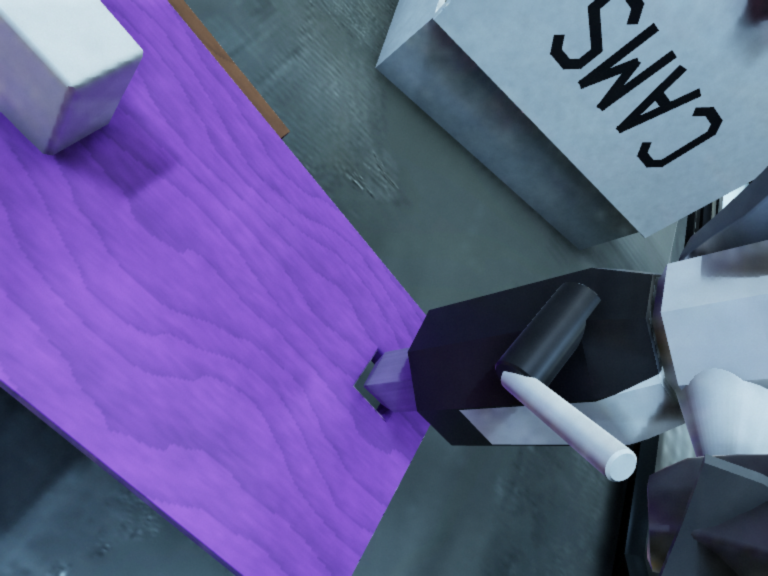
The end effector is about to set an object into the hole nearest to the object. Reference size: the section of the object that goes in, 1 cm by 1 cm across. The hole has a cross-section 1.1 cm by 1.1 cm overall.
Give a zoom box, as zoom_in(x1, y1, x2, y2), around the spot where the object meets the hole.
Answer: zoom_in(260, 290, 480, 510)
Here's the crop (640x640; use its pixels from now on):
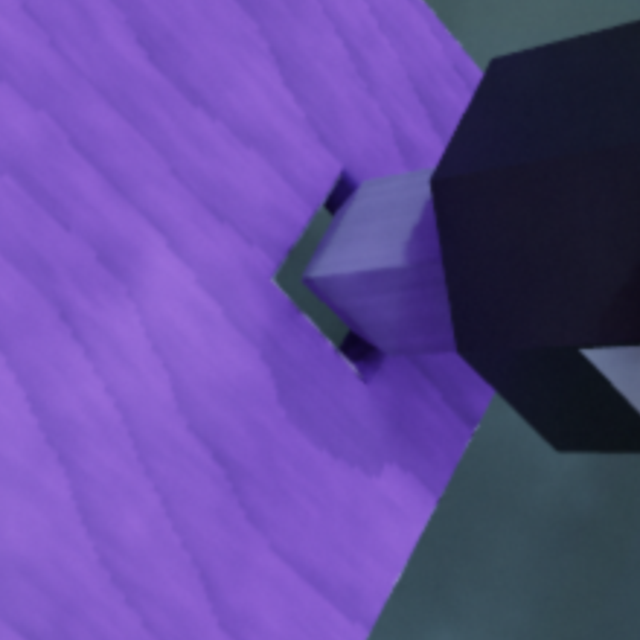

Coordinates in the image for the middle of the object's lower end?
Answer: (345, 271)

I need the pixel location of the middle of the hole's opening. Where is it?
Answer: (355, 272)

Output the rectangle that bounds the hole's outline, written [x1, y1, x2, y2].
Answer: [274, 171, 430, 376]

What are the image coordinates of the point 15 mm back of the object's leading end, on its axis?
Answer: (479, 254)

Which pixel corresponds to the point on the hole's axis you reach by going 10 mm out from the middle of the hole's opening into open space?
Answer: (437, 261)

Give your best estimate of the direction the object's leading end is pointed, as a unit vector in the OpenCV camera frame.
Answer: [-0.66, 0.22, 0.72]

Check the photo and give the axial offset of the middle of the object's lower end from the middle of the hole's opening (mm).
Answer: 1.1

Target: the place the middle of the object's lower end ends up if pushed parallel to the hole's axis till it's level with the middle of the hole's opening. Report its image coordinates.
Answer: (337, 273)

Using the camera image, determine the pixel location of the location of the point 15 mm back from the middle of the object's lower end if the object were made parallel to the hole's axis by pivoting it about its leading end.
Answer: (474, 253)

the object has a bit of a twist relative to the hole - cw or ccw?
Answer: ccw

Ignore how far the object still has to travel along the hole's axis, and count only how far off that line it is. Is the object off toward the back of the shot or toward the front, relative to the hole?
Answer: Toward the front
